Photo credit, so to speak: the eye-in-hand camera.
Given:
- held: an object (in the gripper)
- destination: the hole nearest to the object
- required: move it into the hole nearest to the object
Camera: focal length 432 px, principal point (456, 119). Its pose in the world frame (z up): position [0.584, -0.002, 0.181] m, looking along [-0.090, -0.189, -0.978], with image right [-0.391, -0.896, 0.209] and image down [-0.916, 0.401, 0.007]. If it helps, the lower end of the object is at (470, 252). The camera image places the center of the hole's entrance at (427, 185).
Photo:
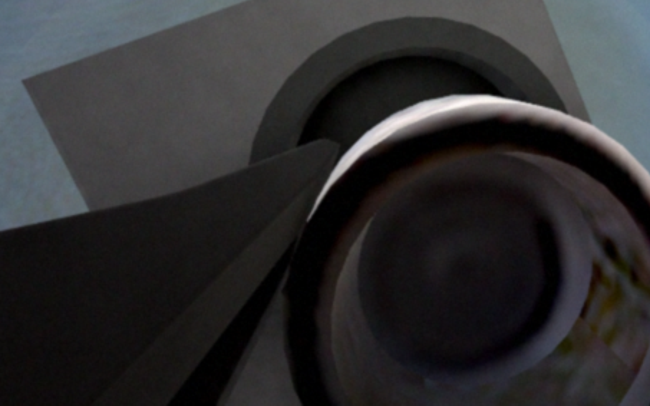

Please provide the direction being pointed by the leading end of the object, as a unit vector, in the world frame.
[0.02, -0.08, -1.00]
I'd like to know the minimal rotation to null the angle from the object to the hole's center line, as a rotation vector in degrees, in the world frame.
[4, 1, 0]
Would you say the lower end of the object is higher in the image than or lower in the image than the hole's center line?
lower
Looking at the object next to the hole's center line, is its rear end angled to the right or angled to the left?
left
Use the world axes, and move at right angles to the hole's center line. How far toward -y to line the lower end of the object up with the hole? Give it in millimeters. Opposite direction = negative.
-1.2
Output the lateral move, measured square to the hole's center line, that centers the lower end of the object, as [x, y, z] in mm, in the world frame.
[11.3, 1.2, 0.0]
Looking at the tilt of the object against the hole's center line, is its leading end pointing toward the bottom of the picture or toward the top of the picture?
up
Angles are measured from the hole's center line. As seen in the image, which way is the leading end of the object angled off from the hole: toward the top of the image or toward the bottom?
top
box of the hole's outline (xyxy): [280, 46, 555, 322]
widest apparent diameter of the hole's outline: 281 px
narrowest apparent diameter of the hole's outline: 269 px
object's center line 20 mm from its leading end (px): (498, 309)
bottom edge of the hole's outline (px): (427, 323)
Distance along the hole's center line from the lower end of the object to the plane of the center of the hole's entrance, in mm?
Can't tell exactly when looking along the axis: about 12 to 23 mm. A look from the side would settle it.
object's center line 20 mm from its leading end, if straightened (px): (507, 300)
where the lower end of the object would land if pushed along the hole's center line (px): (454, 231)
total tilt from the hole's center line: 5°
